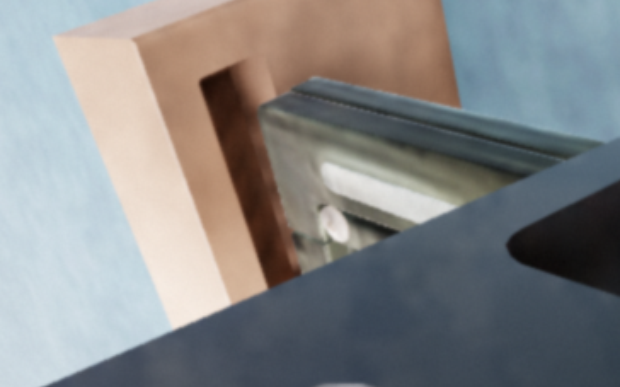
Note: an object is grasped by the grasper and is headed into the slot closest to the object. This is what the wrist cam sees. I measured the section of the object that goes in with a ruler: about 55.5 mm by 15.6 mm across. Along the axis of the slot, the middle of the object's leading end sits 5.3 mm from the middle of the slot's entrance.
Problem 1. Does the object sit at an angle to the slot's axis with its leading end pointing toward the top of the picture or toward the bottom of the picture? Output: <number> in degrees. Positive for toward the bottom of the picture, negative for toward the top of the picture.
-7

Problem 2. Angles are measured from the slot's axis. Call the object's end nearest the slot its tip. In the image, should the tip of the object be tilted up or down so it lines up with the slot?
down

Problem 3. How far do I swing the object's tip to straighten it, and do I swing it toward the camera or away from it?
4°, toward the camera

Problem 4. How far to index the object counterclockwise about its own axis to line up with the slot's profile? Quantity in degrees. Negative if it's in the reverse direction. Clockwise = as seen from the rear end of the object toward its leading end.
-1

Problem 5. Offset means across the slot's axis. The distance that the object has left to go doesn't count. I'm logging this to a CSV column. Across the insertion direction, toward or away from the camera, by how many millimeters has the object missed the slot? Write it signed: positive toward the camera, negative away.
-7.8

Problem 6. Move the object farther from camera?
No
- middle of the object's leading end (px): (317, 213)
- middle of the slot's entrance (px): (273, 197)
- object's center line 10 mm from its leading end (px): (348, 224)
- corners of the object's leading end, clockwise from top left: (251, 103), (315, 74), (370, 301), (318, 337)
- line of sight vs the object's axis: 42°
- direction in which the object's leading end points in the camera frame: [-0.76, -0.26, 0.60]
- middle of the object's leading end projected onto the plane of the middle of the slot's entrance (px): (299, 209)
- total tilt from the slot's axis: 8°
